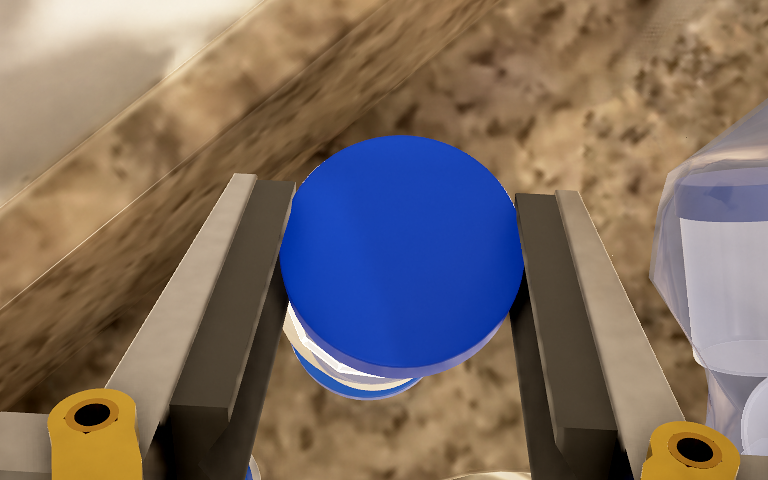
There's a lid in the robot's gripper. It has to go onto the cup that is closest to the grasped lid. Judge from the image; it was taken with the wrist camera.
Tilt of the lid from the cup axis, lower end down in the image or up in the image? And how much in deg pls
Down, 6 deg
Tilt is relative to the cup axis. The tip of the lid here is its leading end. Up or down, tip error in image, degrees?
Down 6°
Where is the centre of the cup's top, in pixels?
(372, 286)
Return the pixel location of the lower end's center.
(400, 262)
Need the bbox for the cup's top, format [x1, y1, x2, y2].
[284, 202, 459, 374]
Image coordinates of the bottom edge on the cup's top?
(372, 375)
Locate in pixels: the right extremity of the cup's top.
(461, 286)
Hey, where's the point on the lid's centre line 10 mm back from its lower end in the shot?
(402, 246)
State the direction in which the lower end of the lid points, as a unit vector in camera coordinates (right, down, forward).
[-0.01, 0.32, 0.95]
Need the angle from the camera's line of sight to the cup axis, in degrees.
10 deg
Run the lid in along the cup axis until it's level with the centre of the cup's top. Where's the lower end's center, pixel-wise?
(397, 286)
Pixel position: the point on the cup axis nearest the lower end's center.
(372, 261)
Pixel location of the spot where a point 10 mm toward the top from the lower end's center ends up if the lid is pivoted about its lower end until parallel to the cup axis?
(402, 251)
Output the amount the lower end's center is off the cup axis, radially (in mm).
5 mm
